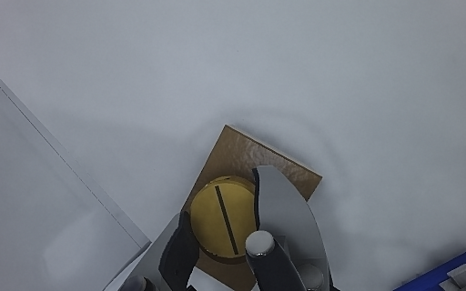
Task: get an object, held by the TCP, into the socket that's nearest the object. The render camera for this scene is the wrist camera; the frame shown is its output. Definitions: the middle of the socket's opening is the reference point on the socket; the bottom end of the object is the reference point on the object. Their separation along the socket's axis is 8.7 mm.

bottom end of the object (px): (230, 209)
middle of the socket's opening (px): (228, 230)
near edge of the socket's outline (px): (239, 197)
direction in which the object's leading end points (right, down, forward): [0.12, -0.04, 0.99]
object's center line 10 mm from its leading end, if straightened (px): (227, 217)
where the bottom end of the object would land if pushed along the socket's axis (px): (233, 203)
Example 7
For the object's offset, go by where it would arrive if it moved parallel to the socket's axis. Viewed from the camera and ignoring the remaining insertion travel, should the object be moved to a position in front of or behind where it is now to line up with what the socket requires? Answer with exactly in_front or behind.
behind
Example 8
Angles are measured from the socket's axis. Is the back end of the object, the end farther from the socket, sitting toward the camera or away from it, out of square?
Toward the camera
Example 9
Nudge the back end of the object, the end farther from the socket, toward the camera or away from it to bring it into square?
Away from it
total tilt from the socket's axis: 4 deg
